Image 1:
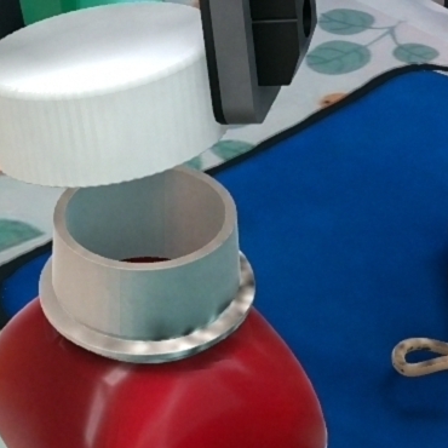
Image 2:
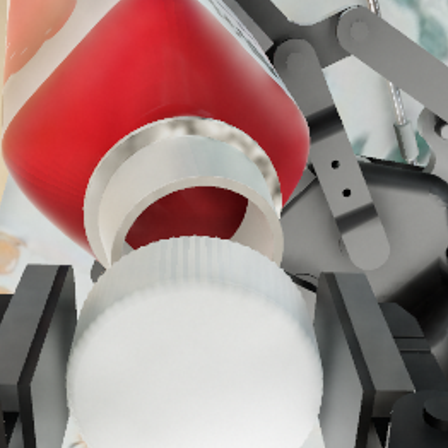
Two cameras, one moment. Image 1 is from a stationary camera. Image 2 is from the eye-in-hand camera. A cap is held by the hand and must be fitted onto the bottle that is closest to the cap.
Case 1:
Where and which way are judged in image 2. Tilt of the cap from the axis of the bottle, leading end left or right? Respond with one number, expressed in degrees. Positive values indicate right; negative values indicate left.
8
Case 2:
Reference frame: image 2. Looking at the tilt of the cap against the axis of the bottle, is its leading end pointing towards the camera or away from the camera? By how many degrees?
away, 10°
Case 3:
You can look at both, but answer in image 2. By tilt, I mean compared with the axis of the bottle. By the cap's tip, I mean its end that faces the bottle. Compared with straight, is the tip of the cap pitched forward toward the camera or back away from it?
The tip is pitched back away from the camera.
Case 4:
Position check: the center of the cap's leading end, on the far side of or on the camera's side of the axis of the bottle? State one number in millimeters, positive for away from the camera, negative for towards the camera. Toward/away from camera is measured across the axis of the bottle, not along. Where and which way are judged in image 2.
4
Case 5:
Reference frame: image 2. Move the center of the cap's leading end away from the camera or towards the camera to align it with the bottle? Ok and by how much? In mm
towards, 4 mm
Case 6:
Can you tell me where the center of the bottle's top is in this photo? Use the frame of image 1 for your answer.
(144, 211)
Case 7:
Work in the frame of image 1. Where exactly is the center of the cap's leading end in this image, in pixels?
(110, 134)
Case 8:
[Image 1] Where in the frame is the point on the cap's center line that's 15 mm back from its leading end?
(95, 51)
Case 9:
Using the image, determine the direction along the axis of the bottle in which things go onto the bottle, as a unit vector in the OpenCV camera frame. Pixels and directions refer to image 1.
[0.07, 0.77, 0.63]
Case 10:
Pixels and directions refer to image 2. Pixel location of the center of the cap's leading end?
(195, 344)
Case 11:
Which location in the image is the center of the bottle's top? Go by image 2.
(199, 257)
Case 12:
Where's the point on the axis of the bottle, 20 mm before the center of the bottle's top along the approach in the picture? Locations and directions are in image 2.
(220, 319)
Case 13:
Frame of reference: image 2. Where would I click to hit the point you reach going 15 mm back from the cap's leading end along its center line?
(195, 392)
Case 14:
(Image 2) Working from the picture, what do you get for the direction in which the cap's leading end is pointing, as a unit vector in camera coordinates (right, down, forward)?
[-0.04, -0.51, 0.86]
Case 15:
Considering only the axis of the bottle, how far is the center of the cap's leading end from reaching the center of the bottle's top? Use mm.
20 mm
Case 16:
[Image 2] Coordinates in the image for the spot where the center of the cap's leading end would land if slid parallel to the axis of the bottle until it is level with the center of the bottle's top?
(177, 282)
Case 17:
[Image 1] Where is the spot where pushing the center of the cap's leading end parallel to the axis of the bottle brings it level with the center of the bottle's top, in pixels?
(114, 225)
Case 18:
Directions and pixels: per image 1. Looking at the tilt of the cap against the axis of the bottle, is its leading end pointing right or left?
right
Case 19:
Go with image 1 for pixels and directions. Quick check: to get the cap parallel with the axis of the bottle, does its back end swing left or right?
right
